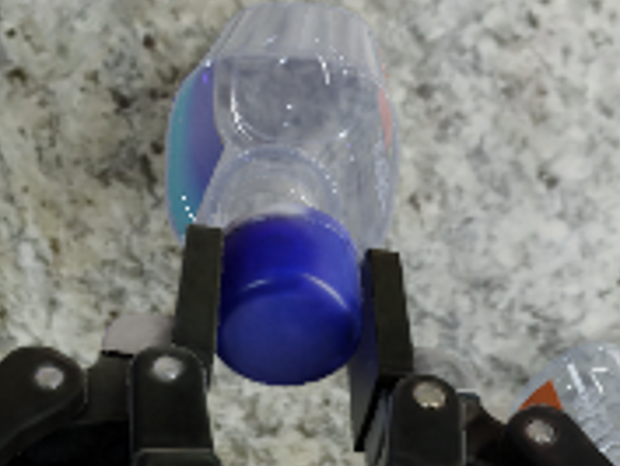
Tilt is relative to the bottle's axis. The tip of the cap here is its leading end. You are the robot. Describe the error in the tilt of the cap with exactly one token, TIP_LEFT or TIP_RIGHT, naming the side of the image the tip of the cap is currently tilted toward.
TIP_LEFT
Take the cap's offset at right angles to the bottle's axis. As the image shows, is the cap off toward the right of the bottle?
Yes
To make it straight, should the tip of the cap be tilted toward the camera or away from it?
The tip should be tilted 15° away from the camera.
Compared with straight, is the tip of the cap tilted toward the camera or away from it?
The tip is tilted 15° toward the camera.
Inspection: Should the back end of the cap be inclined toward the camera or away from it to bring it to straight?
The back end should be inclined 15° toward the camera.
